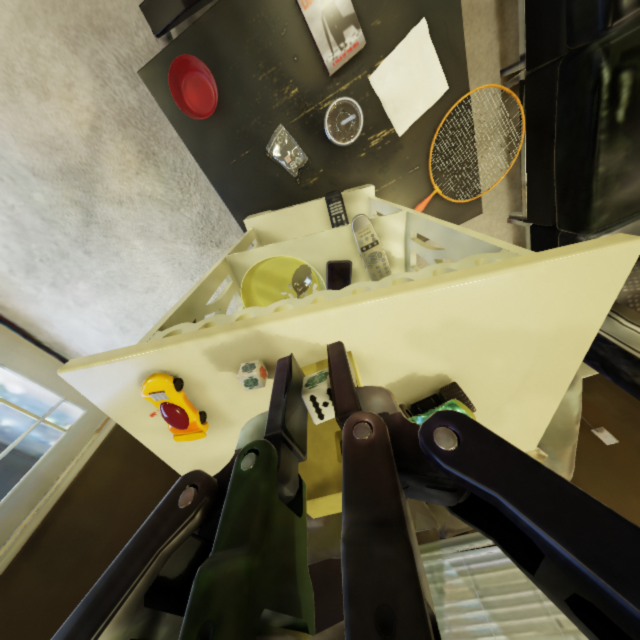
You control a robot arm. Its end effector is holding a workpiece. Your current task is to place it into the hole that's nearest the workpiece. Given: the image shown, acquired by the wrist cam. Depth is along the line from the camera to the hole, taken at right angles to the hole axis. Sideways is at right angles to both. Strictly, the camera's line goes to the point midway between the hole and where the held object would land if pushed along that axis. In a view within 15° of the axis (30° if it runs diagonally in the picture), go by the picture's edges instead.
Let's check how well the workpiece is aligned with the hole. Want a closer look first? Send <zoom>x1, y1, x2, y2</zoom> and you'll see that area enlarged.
<zoom>240, 340, 400, 500</zoom>
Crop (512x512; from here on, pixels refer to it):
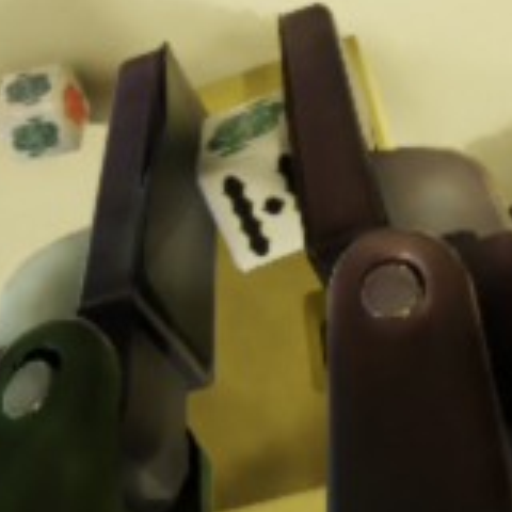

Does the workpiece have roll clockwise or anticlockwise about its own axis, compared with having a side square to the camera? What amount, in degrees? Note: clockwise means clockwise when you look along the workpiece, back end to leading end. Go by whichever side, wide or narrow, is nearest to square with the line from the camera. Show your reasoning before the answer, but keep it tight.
Across its leading end, its midline runs from [236, 240] to [340, 199]
Square to the camera, that would run from [237, 244] to [338, 196]
So it's rolled about 7° clockwise
=> 7° clockwise

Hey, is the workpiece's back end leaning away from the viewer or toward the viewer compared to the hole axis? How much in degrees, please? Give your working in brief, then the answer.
Leading end at [288, 220]
10 mm back along its center line: [263, 161]
If it were straight, that would be at [263, 177]
The difference has a component of 16.4 px away from the viewer
At about 5.51 px/mm, that's 16.4 / 5.51 = 3.0 mm
Its back end leans asin(3.0 / 10) = 17° that way, so its leading end points toward the viewer
=> 17° away

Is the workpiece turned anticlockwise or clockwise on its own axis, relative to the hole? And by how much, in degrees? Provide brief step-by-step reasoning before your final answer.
Across its leading end, its midline runs from [236, 240] to [340, 199]
Matched to the hole, that would run from [236, 235] to [341, 204]
So it's rolled about 8° anticlockwise
=> 8° anticlockwise

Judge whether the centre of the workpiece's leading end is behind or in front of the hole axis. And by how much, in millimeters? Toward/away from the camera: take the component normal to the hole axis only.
0.1 mm in front

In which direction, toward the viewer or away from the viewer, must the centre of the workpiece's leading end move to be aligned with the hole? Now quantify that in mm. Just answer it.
0.1 mm away

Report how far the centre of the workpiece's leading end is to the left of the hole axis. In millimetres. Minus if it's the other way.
0.2

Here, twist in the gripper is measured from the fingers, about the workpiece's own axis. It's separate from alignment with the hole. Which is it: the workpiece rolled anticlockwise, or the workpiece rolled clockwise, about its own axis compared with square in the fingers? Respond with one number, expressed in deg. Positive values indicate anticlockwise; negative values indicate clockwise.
9

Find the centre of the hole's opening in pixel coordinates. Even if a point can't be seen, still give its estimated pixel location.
[354, 328]

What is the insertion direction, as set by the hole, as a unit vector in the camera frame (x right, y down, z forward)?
[0.36, 0.77, 0.52]

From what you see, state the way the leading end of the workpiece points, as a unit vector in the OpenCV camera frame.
[0.36, 0.91, 0.22]

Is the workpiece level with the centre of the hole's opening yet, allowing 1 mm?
no

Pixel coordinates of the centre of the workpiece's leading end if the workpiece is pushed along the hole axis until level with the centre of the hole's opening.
[353, 330]

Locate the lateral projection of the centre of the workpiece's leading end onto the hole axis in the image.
[289, 218]
